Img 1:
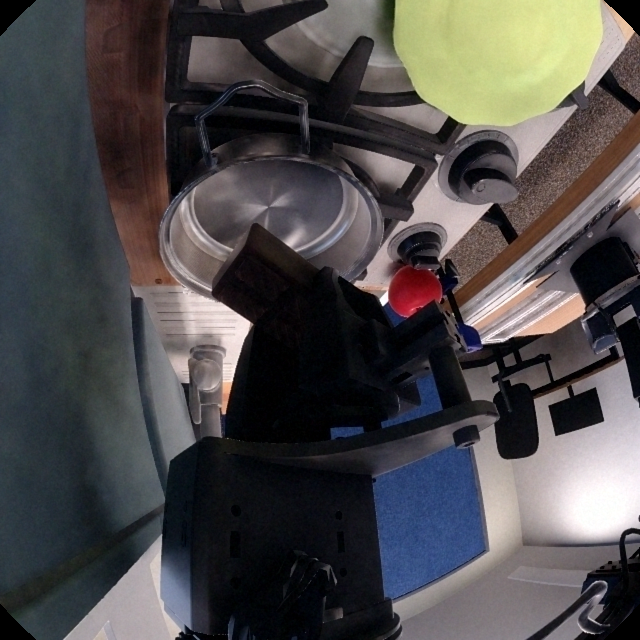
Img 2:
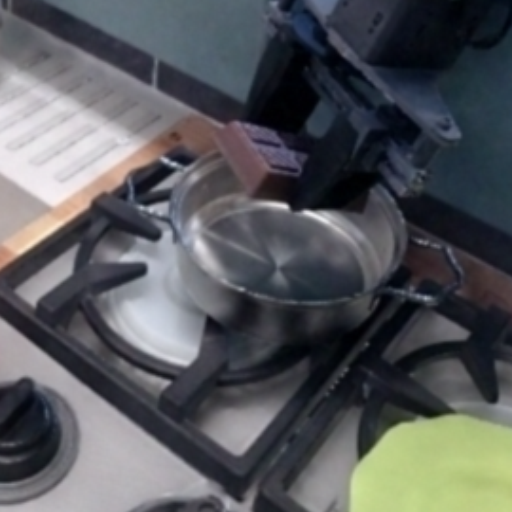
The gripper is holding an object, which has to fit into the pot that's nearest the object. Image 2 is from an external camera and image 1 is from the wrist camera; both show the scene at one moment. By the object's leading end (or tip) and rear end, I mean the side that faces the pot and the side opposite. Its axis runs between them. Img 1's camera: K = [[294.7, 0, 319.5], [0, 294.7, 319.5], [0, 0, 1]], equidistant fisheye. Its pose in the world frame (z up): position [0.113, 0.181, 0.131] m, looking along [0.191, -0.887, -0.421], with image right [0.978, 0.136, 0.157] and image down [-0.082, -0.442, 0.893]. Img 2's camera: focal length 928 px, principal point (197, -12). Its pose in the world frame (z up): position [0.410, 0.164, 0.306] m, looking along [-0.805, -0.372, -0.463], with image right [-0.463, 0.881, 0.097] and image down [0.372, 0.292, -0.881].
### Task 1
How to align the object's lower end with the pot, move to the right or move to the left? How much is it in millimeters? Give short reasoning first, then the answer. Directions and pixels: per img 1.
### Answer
Leading end at (303, 304), pot at (272, 252)
Gap along the axis ≈ 26.9 mm
Pushed straight in, it lands at (295, 250)
Its miss has a component of 23.5 px to the right
Scale that way ≈ 2.3 px/mm
Offset = 23.5 / 2.3 = 10.2 mm
So: Left, 10.2 mm
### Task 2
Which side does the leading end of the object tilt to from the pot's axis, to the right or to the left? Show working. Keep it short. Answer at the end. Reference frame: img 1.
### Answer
Leading end at (303, 304)
10 mm back along its center line: (299, 321)
If it were straight, that would be at (307, 327)
The difference has a component of 7.0 px to the left
At about 2.71 px/mm, that's 7.0 / 2.71 = 2.6 mm
Its rear end leans asin(2.6 / 10) = 15° that way, so its leading end points to the right
So: Right
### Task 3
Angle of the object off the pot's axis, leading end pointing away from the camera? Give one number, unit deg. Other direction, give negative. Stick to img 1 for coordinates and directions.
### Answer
24
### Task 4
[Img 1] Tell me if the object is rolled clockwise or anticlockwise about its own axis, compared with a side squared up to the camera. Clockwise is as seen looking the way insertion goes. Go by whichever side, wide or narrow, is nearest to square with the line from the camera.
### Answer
Clockwise
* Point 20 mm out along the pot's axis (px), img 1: (275, 291)
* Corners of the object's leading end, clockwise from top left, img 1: (255, 219), (394, 328), (338, 365), (211, 280)
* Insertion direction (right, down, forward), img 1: [-0.16, -0.89, 0.42]
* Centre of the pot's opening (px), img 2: (287, 214)
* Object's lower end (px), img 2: (288, 176)
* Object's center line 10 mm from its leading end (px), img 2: (302, 157)
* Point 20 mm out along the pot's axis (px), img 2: (294, 176)
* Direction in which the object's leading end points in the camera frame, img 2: [-0.55, 0.78, 0.30]
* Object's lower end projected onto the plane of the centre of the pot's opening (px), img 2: (278, 228)
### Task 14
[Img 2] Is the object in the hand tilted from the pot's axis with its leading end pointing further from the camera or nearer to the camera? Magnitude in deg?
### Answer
Nearer, 12°
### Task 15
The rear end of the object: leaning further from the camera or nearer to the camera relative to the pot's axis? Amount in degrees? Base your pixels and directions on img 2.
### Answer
Further, 12°
